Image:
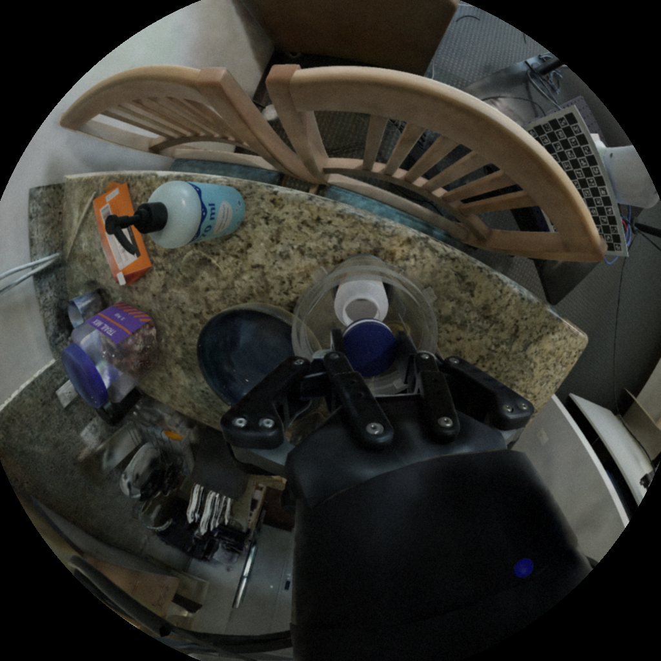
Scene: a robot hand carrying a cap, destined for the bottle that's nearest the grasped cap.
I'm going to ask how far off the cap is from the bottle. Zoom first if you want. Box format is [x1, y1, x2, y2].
[300, 270, 430, 400]
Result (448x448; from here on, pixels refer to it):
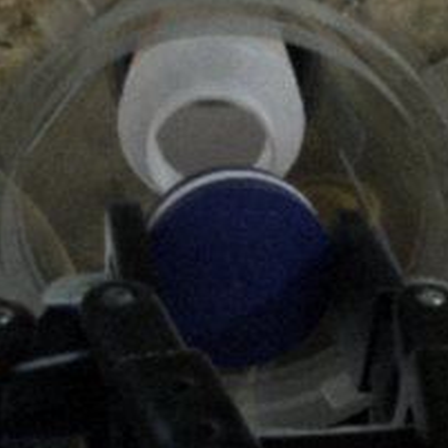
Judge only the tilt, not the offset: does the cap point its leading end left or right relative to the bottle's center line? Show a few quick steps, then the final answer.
Leading end at [230, 257]
10 mm back along its center line: [237, 274]
If it were straight, that would be at [231, 282]
The difference has a component of 6.8 px right
At about 5.02 px/mm, that's 6.8 / 5.02 = 1.4 mm
Its tail end leans asin(1.4 / 10) = 8° that way, so its leading end points left
Final answer: Left
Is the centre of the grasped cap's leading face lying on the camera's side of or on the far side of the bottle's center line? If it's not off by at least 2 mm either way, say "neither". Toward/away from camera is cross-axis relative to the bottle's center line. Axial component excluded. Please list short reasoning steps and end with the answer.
Leading end at [230, 257], bottle at [211, 155]
Gap along the axis ≈ 36.1 mm
Pushed straight on, it lands at [227, 184]
Its miss has a component of 29.5 px away from the camera
Scale that way ≈ 3.7 px/mm
Offset = 29.5 / 3.7 = 8.0 mm
Final answer: Far side
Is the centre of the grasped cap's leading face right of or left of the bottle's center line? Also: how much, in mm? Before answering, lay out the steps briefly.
Leading end at [230, 257], bottle at [211, 155]
Gap along the axis ≈ 36.1 mm
Pushed straight on, it lands at [227, 184]
Its miss has a component of 15.4 px right
Scale that way ≈ 4.06 px/mm
Offset = 15.4 / 4.06 = 3.8 mm
Final answer: 3.8 mm right
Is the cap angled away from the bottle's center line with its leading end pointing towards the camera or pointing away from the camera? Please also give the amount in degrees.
10° away
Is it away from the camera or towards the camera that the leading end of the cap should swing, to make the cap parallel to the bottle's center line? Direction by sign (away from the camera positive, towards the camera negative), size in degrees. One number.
-10
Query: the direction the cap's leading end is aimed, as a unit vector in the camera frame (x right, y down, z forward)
[-0.01, -0.29, 0.96]
